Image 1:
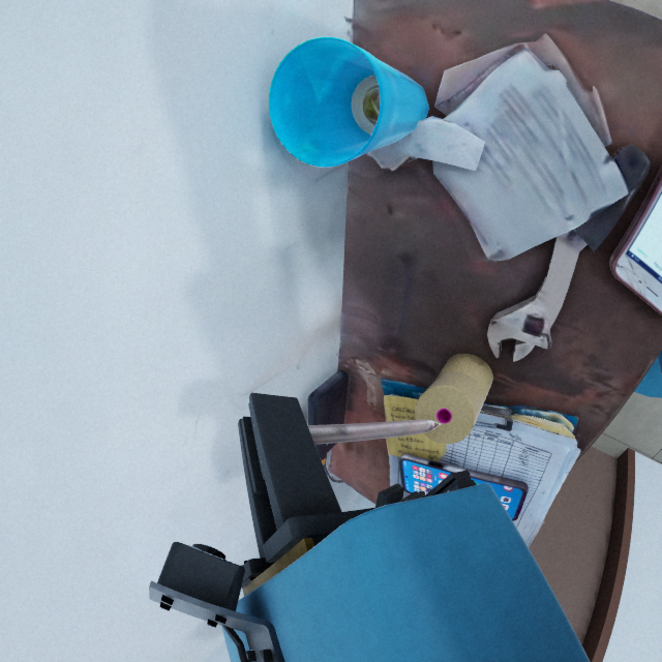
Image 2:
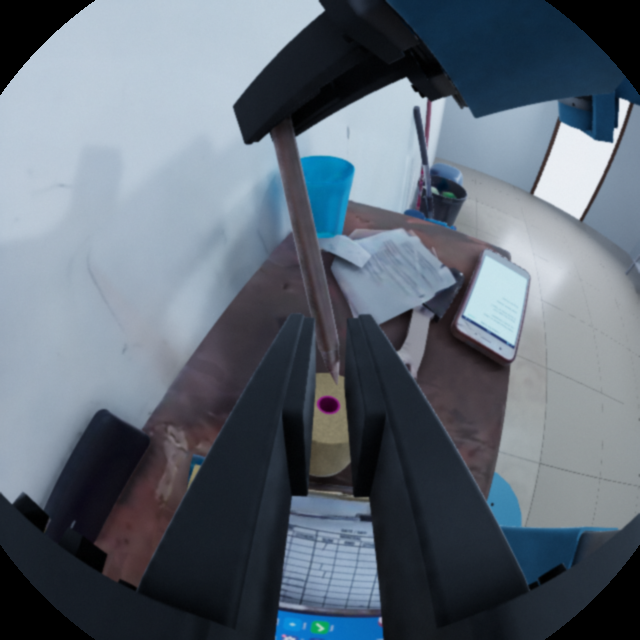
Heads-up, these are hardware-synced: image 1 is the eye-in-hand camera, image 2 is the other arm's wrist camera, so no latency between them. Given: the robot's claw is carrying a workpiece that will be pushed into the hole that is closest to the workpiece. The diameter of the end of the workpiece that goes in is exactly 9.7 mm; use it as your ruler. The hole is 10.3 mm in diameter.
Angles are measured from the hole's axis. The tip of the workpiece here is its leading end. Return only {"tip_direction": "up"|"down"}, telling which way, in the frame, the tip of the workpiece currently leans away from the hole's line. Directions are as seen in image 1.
{"tip_direction": "down"}
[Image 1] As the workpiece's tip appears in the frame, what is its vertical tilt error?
Tip tilted down
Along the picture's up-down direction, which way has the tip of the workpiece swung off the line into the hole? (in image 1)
Downward
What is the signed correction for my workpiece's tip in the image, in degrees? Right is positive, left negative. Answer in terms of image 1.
-20.5°
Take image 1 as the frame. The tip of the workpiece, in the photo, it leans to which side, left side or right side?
right
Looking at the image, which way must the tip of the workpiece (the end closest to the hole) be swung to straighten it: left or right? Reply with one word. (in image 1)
left
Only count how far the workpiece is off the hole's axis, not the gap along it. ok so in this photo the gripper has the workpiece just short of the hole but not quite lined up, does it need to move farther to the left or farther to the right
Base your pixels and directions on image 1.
farther to the left
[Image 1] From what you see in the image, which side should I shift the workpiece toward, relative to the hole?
The left
